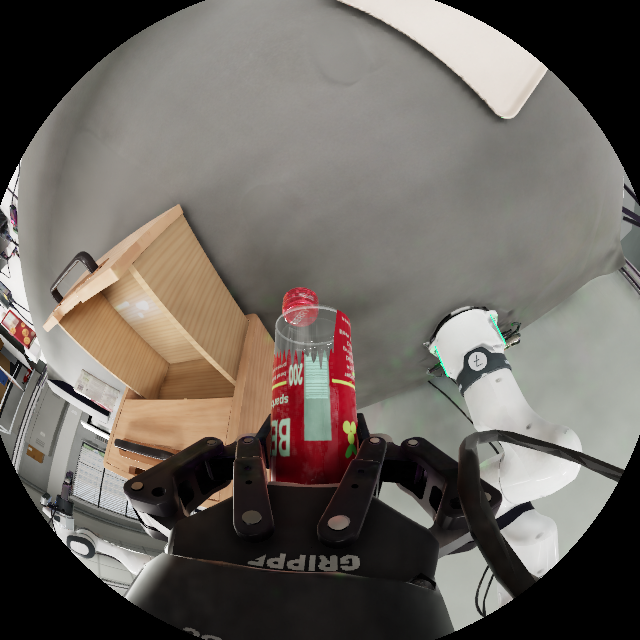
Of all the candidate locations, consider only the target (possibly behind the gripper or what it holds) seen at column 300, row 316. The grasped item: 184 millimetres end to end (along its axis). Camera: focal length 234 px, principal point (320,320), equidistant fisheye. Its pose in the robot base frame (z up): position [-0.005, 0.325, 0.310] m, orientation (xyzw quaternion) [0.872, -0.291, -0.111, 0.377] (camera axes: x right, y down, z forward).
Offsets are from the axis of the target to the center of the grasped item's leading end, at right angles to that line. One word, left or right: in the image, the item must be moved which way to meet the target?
left
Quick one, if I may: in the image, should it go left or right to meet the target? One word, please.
left
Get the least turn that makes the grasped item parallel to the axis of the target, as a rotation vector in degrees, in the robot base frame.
[-9, 7, 0]
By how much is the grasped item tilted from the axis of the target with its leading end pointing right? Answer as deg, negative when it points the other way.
0
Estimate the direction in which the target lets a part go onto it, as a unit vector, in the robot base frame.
[0.00, 0.00, -1.00]
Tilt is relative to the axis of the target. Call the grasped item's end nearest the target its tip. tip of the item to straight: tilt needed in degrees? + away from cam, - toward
+11°
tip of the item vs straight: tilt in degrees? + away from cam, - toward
-11°
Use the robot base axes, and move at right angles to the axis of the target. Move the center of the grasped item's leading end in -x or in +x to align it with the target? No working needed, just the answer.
-x
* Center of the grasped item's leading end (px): (312,322)
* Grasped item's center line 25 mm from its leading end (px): (312,354)
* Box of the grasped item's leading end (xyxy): [278, 302, 346, 338]
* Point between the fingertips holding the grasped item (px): (316,424)
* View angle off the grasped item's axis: 58°
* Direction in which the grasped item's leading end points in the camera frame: [-0.02, -0.84, 0.54]
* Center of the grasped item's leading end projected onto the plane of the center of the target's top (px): (312,316)
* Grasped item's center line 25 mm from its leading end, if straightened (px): (312,350)
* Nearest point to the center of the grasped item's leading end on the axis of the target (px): (299,322)
